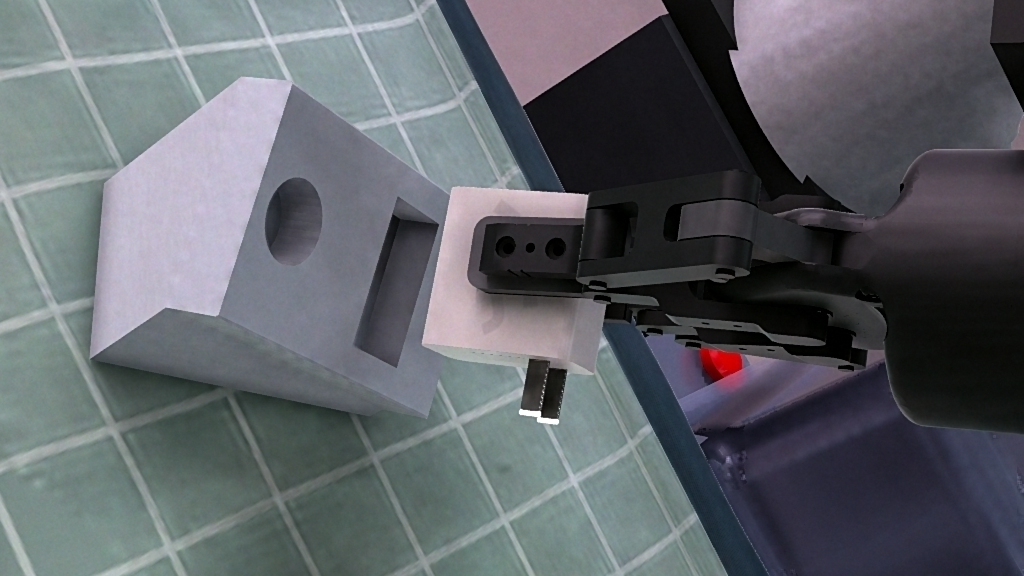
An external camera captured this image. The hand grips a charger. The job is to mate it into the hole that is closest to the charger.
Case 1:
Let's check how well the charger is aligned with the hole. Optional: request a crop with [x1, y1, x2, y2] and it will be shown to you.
[240, 110, 570, 440]
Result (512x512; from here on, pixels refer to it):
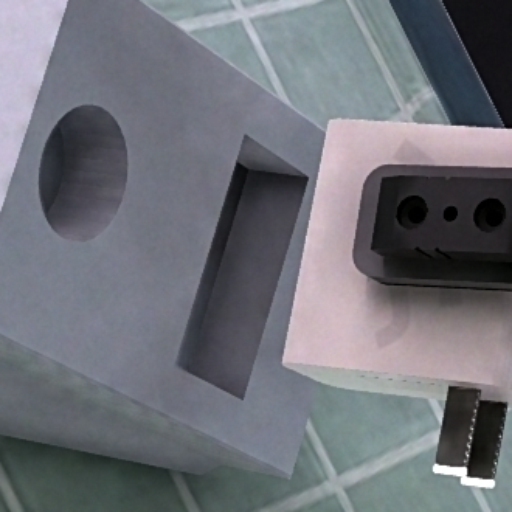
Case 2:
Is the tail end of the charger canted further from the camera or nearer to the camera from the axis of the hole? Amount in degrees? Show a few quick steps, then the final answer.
If it were straight, the charger would be seen about 56° from end-on
It's seen about 61° from end-on
Its tail end leans 61 - 56 = 5° further from the camera, so its leading end points nearer to the camera
Answer: Further, 5°
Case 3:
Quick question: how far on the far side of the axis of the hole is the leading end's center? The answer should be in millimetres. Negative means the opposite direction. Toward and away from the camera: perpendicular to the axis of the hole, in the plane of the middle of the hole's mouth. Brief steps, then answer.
Leading end at (325, 254), hole at (243, 268)
Gap along the axis ≈ 24.1 mm
Pushed straight in, it lands at (227, 239)
Its miss has a component of 20.3 px nearer to the camera
Scale that way ≈ 2.86 px/mm
Offset = 20.3 / 2.86 = 7.1 mm
Answer: -7.1
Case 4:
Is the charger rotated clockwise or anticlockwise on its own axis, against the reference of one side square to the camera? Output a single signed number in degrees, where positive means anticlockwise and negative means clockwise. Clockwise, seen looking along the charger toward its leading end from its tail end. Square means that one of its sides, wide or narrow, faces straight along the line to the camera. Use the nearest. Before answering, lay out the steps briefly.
Across its leading end, its midline runs from (302, 374) to (348, 135)
Square to the camera, that would run from (314, 377) to (336, 131)
So it's rolled about 12° clockwise
Answer: -12
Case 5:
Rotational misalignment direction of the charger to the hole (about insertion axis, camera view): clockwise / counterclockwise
counterclockwise
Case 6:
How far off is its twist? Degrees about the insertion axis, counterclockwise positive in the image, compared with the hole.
+4
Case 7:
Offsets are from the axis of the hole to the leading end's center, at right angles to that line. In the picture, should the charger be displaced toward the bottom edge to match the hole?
Yes
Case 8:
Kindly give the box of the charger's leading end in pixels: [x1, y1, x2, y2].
[275, 119, 372, 385]
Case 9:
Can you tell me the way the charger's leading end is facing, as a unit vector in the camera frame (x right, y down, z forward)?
[-0.89, -0.08, 0.45]
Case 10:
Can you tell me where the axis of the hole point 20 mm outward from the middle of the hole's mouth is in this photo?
(323, 281)
